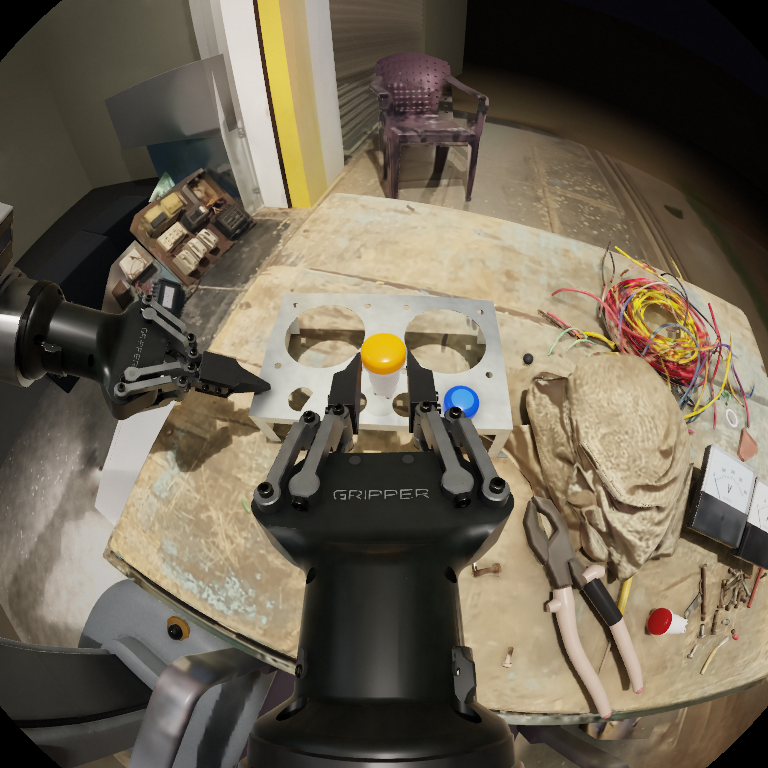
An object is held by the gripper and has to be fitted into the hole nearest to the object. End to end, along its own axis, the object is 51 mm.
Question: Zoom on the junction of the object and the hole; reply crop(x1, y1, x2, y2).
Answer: crop(320, 320, 440, 440)
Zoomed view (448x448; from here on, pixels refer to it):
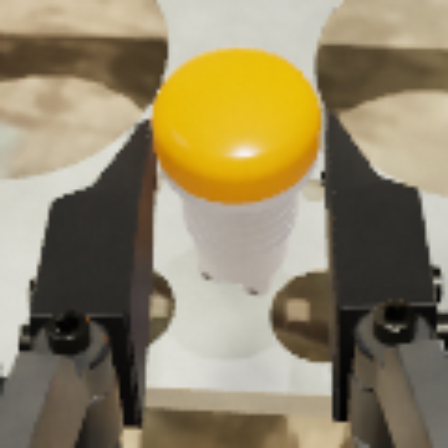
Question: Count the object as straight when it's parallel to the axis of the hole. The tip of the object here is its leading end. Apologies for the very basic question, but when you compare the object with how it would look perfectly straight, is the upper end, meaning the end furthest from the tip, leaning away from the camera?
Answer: Yes
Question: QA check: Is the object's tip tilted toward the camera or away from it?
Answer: The tip is tilted 2.1° toward the camera.
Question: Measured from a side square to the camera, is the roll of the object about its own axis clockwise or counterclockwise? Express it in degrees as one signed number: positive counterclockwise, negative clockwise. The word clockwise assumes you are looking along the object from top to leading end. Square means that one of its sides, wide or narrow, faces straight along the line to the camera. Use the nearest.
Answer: -23.8
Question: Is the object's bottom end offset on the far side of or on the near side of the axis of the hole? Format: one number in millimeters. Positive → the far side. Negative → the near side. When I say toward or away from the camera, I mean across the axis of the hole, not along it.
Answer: -1
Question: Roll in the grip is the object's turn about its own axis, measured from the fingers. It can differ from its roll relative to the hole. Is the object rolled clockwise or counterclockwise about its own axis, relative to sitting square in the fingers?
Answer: clockwise
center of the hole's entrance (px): (323, 315)
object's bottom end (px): (242, 268)
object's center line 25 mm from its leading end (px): (239, 191)
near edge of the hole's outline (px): (321, 363)
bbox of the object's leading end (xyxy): [196, 233, 287, 303]
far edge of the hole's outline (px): (324, 269)
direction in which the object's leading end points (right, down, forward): [0.02, 0.55, 0.84]
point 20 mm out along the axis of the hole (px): (327, 266)
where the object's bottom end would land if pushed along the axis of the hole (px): (243, 316)
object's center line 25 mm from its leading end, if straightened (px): (240, 196)
